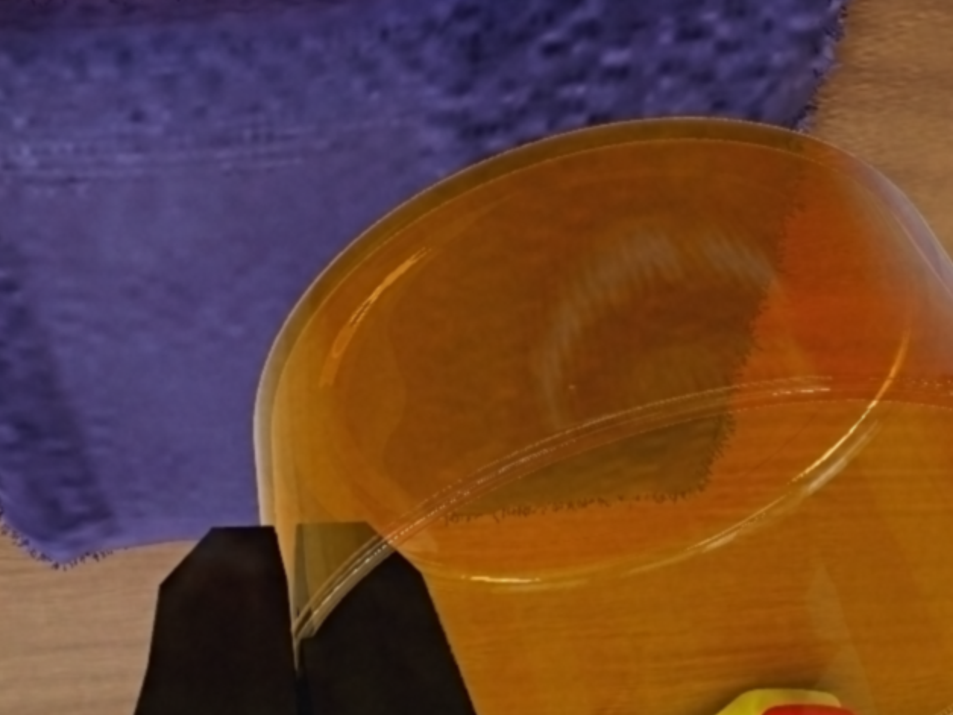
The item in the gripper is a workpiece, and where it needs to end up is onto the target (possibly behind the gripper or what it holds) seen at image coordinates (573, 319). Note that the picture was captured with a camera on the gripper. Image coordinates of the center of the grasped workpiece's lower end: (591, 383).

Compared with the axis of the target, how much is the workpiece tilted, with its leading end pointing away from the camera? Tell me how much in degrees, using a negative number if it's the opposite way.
5
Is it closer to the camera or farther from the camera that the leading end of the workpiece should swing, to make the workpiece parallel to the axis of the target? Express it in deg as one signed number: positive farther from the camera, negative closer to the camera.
-5
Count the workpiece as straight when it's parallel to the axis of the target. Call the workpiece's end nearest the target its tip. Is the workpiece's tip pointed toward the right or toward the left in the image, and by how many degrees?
Toward the left, 2°
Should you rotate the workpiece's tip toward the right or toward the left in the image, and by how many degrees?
Toward the right, 2°
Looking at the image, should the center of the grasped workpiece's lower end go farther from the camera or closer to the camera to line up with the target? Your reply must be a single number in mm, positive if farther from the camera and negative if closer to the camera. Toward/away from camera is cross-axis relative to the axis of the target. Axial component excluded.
-1.6
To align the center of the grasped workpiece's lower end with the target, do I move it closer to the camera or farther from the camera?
closer
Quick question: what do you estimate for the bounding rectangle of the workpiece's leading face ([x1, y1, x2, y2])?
[257, 109, 926, 576]
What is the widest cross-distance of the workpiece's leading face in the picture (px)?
691
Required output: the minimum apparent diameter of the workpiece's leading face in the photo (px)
434
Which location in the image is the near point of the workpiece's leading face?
(518, 136)
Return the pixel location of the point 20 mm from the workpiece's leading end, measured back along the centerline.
(637, 519)
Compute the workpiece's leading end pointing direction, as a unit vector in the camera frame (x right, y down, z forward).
[-0.15, -0.75, 0.64]
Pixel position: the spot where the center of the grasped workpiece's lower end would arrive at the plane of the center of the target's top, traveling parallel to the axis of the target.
(575, 327)
